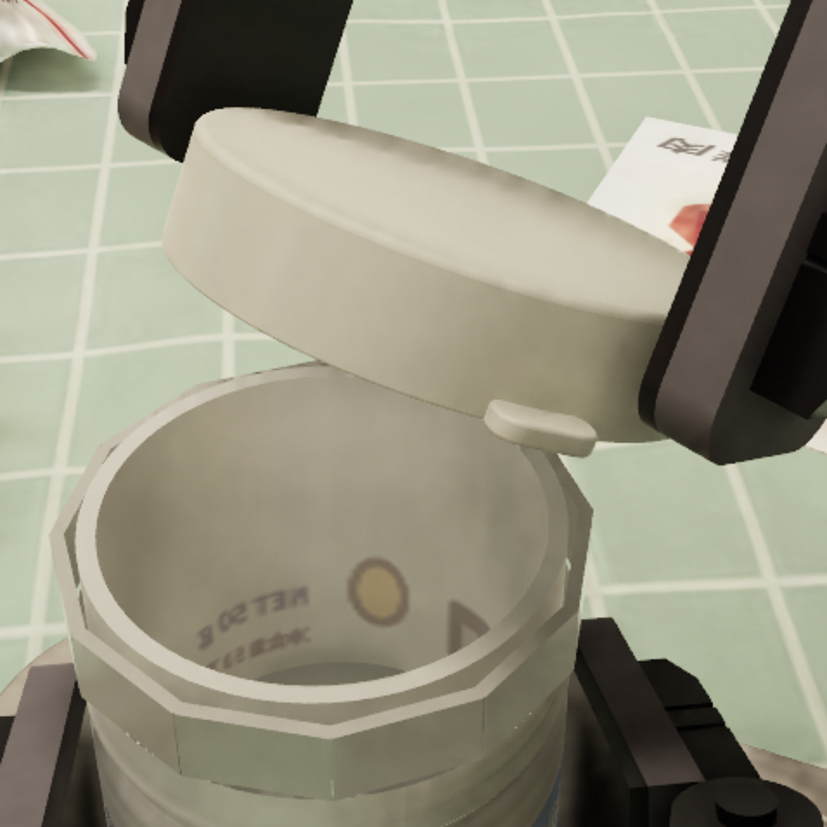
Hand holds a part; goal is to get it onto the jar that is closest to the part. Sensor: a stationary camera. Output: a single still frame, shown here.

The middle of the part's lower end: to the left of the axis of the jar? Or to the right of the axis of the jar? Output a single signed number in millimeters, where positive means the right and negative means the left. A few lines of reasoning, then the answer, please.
Leading end at (439, 324), jar at (324, 510)
Gap along the axis ≈ 13.9 mm
Pushed straight on, it lands at (436, 438)
Its miss has a component of 112.8 px to the right
Scale that way ≈ 10.43 px/mm
Offset = 112.8 / 10.43 = 10.8 mm
Final answer: 10.8

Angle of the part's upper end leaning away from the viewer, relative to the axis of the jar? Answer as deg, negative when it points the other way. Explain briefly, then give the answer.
If it were straight, the part would be seen about 54° from end-on
It's seen about 75° from end-on
Its upper end leans 75 - 54 = 21° away from the viewer, so its leading end points toward the viewer
Final answer: 21

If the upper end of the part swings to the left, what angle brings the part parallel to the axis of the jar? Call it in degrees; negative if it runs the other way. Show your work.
Leading end at (439, 324)
10 mm back along its center line: (473, 224)
If it were straight, that would be at (440, 234)
The difference has a component of 34.8 px to the right
At about 10.98 px/mm, that's 34.8 / 10.98 = 3.2 mm
Its upper end leans asin(3.2 / 10) = 19° that way, so its leading end points to the left
Final answer: 19

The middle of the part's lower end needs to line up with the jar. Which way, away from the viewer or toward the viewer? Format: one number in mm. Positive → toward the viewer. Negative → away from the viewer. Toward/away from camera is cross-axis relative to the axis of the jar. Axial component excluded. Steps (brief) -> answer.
Leading end at (439, 324), jar at (324, 510)
Gap along the axis ≈ 13.9 mm
Pushed straight on, it lands at (436, 438)
Its miss has a component of 71.2 px away from the viewer
Scale that way ≈ 6.97 px/mm
Offset = 71.2 / 6.97 = 10.2 mm
Final answer: 10.2

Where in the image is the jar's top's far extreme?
(330, 359)

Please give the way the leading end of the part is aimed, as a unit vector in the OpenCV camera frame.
[-0.32, 0.92, 0.24]

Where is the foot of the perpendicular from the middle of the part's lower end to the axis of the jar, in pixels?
(320, 393)
